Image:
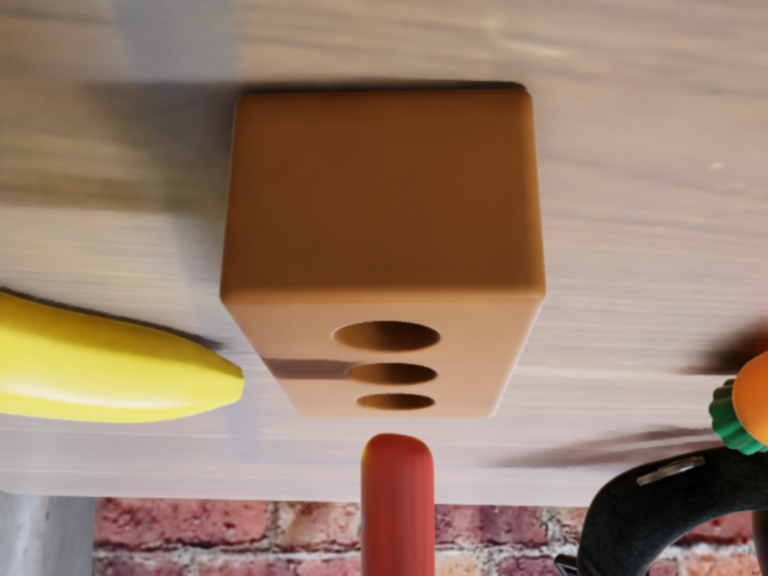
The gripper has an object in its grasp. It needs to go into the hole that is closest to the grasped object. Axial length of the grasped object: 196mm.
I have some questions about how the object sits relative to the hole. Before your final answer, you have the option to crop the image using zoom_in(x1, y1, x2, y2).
zoom_in(180, 216, 540, 576)
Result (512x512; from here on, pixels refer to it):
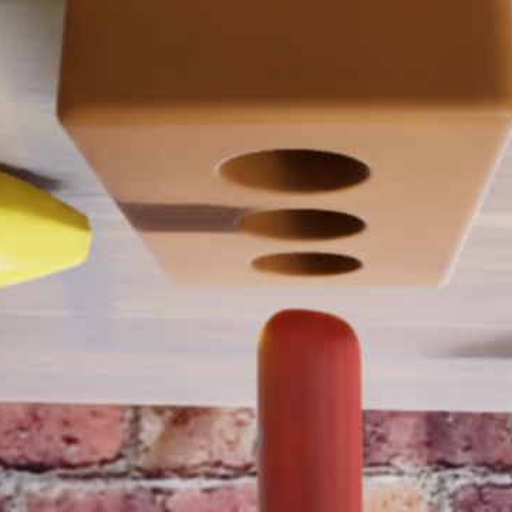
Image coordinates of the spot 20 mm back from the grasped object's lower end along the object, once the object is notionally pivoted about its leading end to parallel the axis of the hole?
x=308, y=454
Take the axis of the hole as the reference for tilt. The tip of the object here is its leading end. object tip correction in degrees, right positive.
-4
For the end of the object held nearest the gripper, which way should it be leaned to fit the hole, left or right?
right
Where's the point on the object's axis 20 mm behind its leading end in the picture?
x=298, y=452
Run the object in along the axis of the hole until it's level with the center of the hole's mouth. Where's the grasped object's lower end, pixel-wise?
x=308, y=220
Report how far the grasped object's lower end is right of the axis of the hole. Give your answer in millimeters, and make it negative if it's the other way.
1
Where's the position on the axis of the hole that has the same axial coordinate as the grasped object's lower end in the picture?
x=300, y=317
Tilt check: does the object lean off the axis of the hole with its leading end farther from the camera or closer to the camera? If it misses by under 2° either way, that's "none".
farther
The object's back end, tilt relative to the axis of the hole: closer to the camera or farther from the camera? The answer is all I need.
closer
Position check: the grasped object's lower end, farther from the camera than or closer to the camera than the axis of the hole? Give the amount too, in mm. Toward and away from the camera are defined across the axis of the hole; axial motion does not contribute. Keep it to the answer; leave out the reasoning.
closer, 3 mm
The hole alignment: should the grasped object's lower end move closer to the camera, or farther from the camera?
farther
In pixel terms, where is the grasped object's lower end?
x=308, y=313
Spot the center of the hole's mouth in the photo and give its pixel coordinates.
x=300, y=225
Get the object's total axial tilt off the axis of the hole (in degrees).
7°
